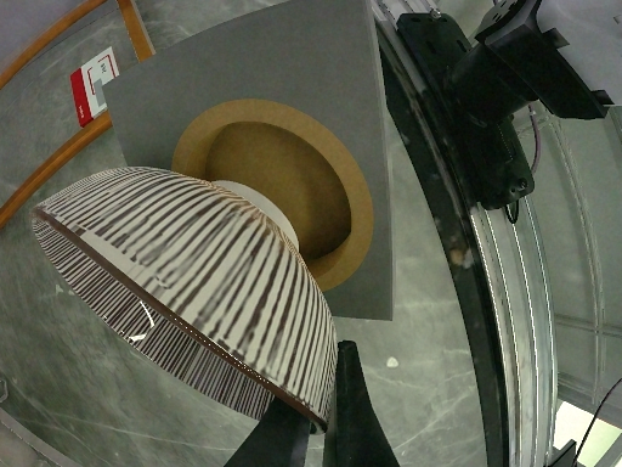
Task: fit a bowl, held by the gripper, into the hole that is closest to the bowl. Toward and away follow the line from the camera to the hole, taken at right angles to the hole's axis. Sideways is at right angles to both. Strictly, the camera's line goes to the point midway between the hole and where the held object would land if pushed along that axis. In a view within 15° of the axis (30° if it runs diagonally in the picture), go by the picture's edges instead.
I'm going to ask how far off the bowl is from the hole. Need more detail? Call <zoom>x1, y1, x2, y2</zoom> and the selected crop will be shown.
<zoom>130, 0, 480, 350</zoom>
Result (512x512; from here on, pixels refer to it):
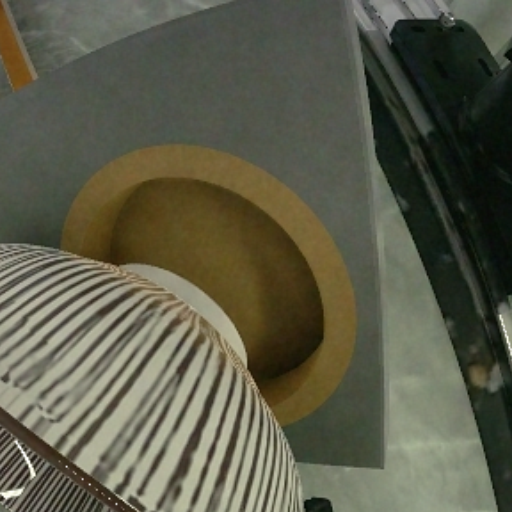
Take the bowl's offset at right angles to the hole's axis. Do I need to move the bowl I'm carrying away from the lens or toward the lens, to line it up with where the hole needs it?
I need to move it toward the lens.
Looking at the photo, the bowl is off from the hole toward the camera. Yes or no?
No
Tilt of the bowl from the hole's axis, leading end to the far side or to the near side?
Near side
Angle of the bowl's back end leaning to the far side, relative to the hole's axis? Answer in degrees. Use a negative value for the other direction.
10
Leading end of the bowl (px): [167, 336]
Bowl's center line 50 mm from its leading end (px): [61, 481]
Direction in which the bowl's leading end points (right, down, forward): [0.37, -0.66, 0.66]
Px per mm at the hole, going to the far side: 2.7
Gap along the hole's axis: 4.9 mm
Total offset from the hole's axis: 7.6 mm
